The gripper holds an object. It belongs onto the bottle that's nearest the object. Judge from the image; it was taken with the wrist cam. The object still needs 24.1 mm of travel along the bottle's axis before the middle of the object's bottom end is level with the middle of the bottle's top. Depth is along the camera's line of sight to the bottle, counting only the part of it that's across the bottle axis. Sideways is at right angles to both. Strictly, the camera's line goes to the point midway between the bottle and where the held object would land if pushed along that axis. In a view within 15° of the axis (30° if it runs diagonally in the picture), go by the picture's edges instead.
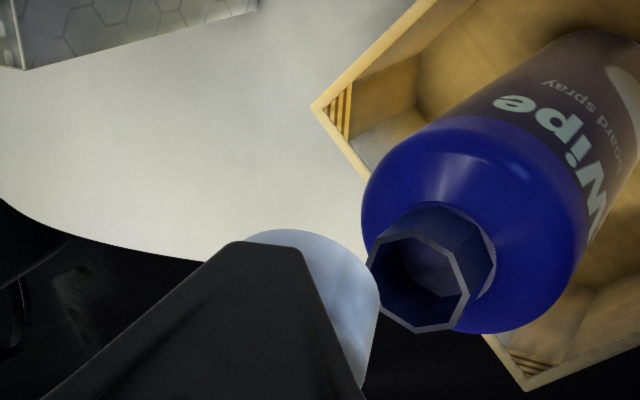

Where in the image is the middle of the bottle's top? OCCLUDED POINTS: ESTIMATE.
[413, 283]
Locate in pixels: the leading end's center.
[300, 291]
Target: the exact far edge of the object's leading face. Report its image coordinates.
[261, 332]
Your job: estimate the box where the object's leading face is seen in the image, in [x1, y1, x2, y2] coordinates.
[223, 227, 379, 347]
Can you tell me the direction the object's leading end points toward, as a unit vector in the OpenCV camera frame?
[0.21, -0.57, 0.80]
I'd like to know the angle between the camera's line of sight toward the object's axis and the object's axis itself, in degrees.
45°
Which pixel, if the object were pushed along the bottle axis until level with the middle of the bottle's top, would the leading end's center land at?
[364, 238]
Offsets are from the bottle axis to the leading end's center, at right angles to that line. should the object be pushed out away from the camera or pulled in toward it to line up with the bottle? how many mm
pulled in toward the camera, 2 mm
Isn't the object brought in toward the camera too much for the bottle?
No
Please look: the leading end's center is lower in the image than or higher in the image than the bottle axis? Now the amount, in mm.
higher, 13 mm
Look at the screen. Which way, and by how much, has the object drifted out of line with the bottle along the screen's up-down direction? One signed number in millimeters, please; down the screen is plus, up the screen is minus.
-13 mm
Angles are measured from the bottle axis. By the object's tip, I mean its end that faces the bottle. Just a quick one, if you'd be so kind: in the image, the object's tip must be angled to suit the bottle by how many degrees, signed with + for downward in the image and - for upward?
+22°
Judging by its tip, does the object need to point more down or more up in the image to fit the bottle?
down
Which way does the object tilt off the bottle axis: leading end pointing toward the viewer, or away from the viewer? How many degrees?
away, 3°
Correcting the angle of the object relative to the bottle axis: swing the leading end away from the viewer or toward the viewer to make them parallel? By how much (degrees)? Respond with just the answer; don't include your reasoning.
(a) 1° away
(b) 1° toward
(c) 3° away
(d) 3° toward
d
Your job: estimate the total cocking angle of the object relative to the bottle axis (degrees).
22°
